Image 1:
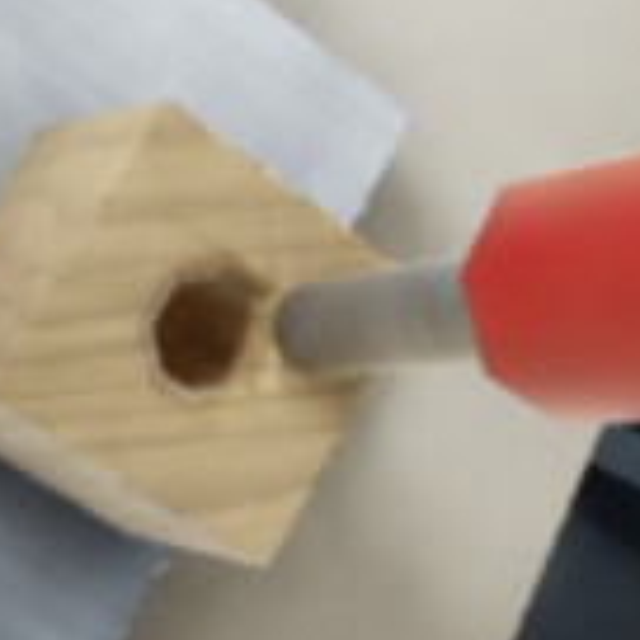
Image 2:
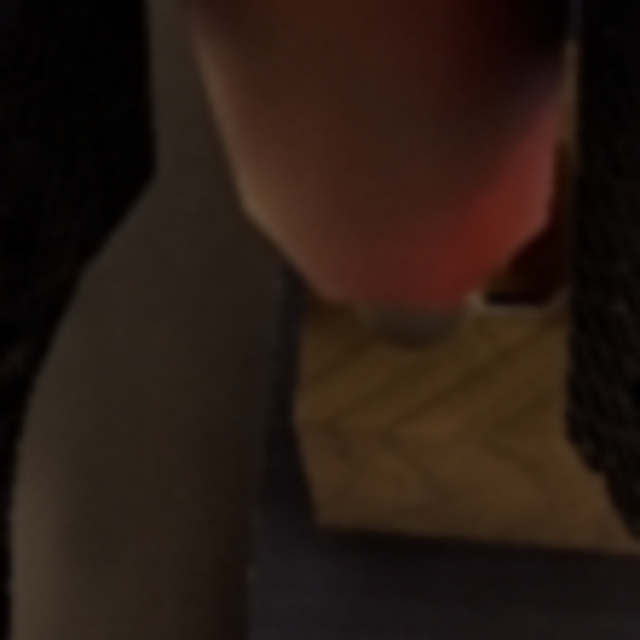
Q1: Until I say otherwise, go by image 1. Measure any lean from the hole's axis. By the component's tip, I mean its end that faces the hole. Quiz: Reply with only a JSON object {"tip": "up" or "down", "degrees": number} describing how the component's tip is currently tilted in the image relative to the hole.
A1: {"tip": "down", "degrees": 4}
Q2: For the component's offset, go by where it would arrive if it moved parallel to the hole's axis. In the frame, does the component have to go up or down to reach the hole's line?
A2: It has to go down in the frame.
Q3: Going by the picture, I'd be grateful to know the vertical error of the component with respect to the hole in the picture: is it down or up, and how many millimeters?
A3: Up, 1 mm
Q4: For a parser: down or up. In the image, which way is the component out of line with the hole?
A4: up
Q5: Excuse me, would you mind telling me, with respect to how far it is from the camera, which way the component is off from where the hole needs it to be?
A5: Too far from the camera
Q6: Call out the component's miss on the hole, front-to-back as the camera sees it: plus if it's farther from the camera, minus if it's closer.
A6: +9 mm
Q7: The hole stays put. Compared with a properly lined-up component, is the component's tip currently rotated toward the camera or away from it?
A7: The tip is rotated 2° toward the camera.
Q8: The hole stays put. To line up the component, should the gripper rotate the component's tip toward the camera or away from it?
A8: Rotate the tip 2° away from the camera.
